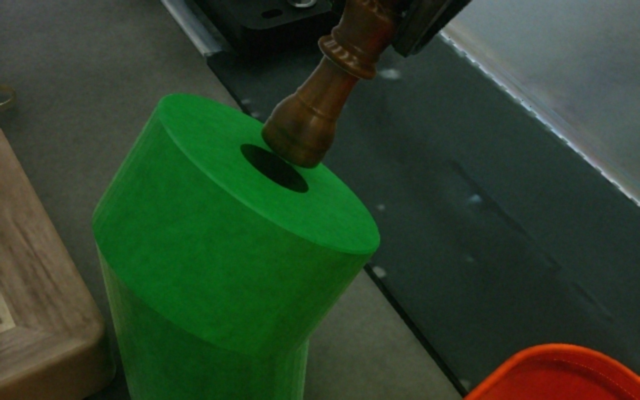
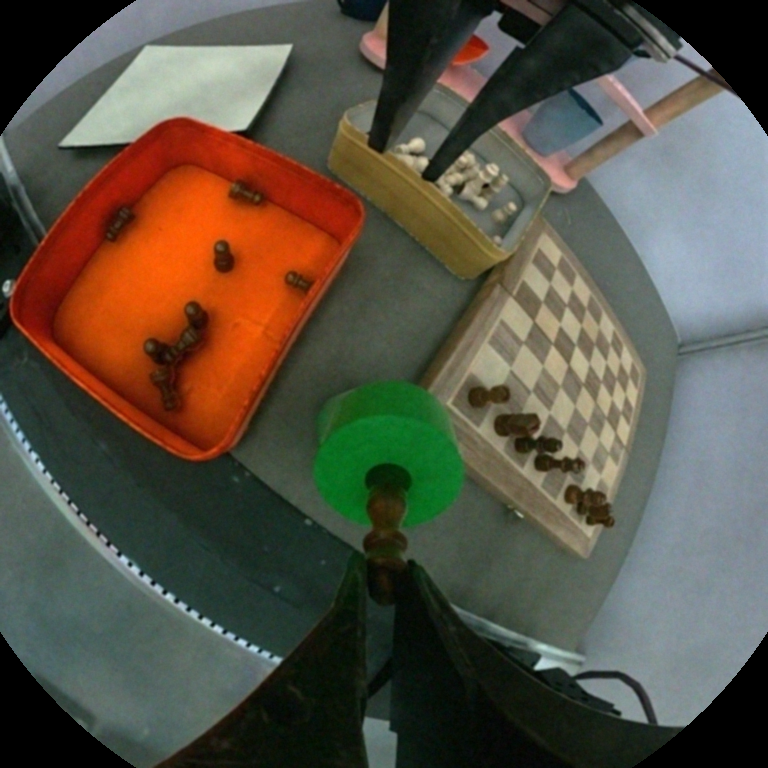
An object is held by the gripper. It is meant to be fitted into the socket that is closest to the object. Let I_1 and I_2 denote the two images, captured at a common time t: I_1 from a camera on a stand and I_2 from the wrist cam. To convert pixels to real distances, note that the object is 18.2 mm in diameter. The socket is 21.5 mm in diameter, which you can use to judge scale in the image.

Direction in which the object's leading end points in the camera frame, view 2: [0.03, -0.30, 0.95]

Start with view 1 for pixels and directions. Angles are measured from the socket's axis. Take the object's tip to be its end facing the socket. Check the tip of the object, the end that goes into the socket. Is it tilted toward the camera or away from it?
Away from it

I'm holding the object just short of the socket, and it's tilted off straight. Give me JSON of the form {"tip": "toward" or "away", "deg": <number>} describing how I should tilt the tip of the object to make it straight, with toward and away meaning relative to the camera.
{"tip": "toward", "deg": 6}
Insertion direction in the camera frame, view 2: [0.05, -0.40, 0.91]
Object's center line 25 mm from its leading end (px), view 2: (385, 536)
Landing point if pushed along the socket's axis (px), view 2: (387, 490)
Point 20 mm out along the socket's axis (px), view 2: (386, 513)
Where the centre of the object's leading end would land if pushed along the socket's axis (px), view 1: (278, 163)

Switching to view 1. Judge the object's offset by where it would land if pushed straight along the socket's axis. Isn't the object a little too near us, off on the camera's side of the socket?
No

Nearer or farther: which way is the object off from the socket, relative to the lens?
Farther
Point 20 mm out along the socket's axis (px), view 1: (316, 106)
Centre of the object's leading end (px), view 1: (289, 148)
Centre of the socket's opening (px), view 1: (274, 167)
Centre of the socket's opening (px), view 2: (388, 481)
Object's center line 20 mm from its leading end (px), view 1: (328, 88)
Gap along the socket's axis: 5 mm
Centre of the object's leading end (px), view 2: (386, 497)
